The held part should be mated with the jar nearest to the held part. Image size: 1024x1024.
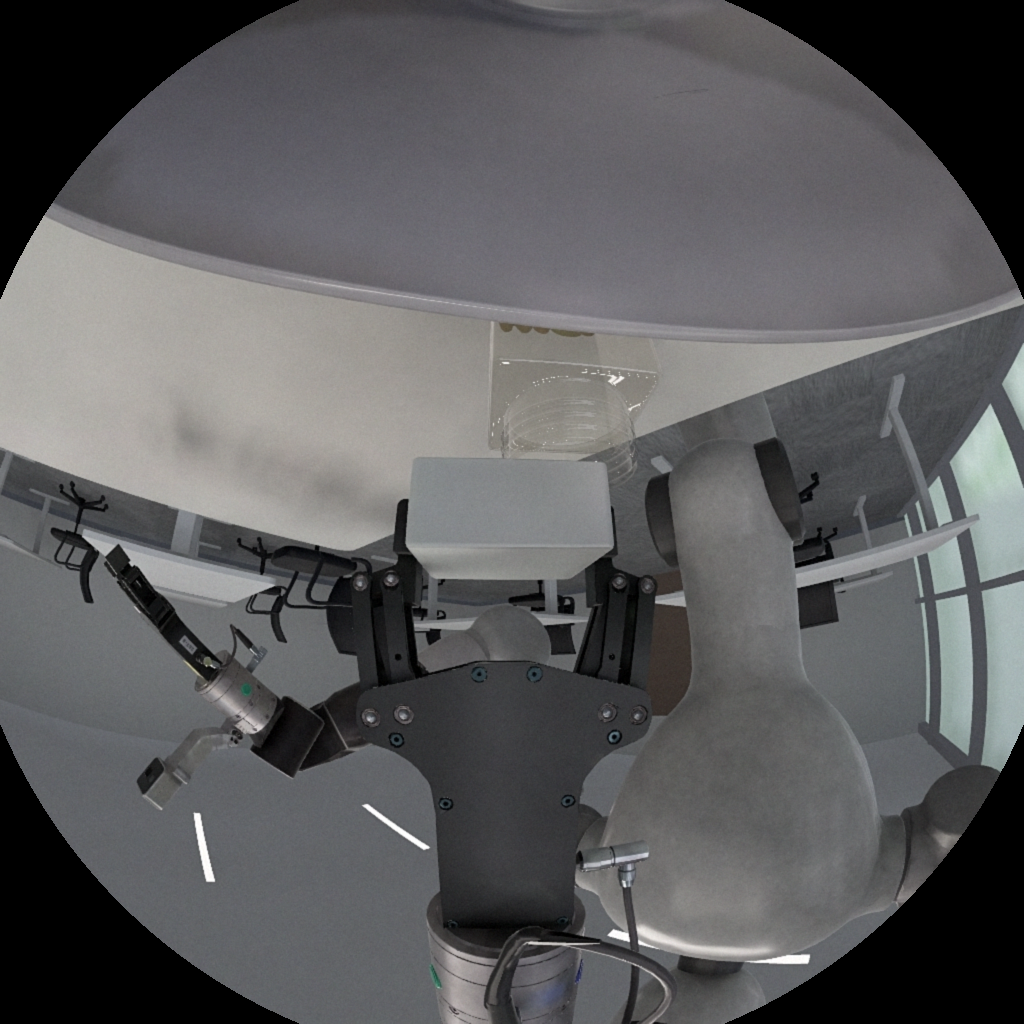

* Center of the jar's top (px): (571, 473)
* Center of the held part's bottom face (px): (505, 494)
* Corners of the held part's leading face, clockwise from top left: (411, 456), (608, 461), (568, 519), (434, 518)
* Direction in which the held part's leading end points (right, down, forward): [-0.01, -0.95, 0.32]
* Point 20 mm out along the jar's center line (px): (575, 529)

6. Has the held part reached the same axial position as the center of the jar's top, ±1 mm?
No
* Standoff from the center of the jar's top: 0.0040 m
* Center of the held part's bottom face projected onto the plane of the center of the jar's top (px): (505, 484)

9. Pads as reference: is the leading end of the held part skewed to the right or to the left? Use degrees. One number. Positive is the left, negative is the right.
0.5

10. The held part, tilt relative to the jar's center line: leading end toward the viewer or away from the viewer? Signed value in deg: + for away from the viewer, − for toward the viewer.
-1.7

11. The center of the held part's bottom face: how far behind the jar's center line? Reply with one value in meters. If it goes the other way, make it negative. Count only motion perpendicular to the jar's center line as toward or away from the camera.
0.0066

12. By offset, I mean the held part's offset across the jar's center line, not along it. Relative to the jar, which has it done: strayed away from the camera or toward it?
away

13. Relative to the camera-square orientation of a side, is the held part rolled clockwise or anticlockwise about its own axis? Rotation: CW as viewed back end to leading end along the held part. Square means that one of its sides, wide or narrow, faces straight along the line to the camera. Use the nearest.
Clockwise

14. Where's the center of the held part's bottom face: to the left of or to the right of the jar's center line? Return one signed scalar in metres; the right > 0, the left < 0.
-0.0230

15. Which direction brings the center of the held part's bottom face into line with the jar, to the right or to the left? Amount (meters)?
Right, 0.0230 m
